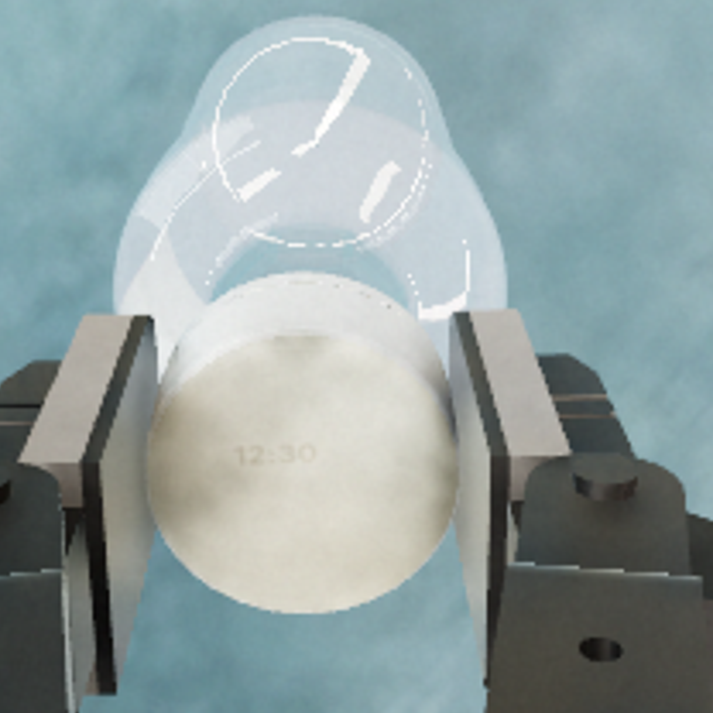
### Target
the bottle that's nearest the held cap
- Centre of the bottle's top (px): (308, 352)
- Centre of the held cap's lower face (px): (305, 407)
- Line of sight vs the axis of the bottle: 17°
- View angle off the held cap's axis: 25°
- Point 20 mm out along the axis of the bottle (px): (304, 405)
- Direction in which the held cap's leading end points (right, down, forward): [-0.03, -0.35, 0.94]
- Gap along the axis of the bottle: 21.5 mm
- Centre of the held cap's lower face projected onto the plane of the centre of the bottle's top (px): (309, 349)
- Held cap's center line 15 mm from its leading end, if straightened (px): (302, 457)

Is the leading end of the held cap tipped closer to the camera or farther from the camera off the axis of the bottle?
Closer

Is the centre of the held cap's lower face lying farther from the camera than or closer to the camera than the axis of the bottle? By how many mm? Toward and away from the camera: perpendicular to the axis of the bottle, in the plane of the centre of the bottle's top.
Closer, 0.3 mm
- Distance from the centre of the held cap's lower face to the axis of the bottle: 0.4 mm
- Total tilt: 6°
